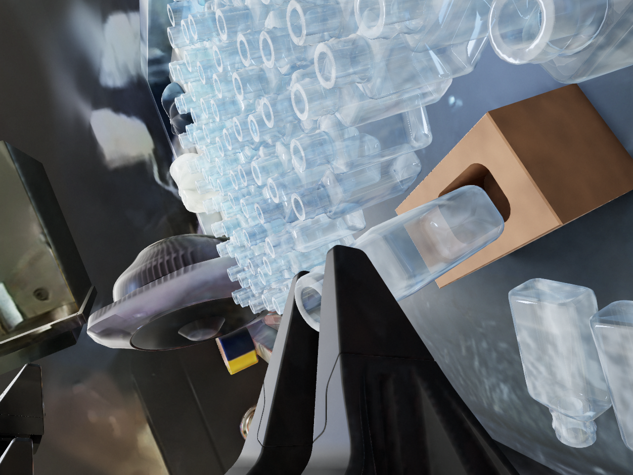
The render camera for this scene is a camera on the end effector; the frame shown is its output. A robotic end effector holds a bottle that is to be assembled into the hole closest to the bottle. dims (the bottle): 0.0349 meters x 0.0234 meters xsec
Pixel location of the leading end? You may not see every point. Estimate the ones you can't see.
x=462, y=223
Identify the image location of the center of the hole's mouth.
x=470, y=206
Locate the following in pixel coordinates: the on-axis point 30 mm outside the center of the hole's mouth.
x=412, y=231
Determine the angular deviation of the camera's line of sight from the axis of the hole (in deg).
49 deg
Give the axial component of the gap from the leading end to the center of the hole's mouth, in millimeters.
7.1 mm
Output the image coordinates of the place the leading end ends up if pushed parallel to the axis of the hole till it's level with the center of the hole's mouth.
x=475, y=217
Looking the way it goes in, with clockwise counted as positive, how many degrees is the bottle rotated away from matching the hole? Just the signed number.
+2
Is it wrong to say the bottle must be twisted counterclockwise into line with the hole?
No
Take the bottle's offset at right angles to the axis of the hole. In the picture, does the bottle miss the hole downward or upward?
It misses downward in the picture.
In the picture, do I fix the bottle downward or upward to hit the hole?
Fix it upward in the picture.
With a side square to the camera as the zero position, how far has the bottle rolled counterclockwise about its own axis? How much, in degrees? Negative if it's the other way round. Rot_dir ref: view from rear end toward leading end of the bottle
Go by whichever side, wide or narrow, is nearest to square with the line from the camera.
2
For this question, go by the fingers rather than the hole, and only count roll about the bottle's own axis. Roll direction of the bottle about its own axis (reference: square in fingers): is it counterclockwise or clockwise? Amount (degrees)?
Counterclockwise, 1 deg
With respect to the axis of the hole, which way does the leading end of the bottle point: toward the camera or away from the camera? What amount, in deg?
Away, 16 deg
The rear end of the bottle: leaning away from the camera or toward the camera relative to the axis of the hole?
Toward
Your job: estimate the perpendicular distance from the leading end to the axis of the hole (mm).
5.1 mm
